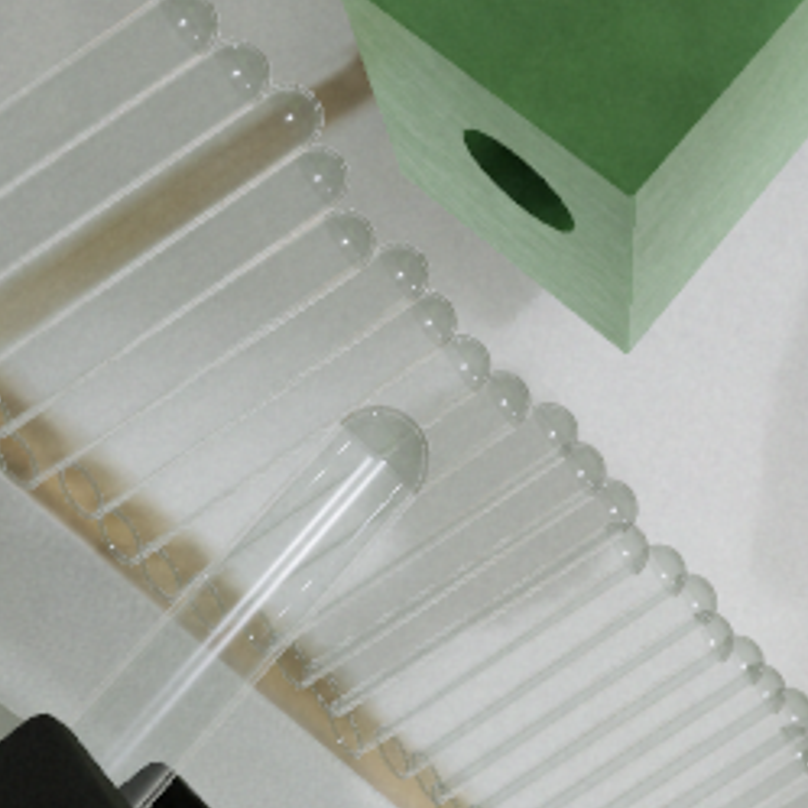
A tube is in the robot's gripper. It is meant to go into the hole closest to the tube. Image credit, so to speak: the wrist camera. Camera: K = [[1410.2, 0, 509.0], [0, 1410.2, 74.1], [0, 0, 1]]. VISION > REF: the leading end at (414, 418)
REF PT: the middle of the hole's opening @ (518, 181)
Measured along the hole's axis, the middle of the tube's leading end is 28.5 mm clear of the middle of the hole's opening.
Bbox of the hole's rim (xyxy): [462, 129, 575, 232]
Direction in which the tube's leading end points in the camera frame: [0.66, -0.69, 0.31]
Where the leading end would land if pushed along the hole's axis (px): (585, 222)

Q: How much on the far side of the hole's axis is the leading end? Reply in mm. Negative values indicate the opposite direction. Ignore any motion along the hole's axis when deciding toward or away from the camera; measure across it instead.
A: -6.2

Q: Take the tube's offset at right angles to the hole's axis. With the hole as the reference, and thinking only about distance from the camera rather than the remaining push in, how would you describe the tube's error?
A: Closer to the camera than the target
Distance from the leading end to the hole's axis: 10.8 mm
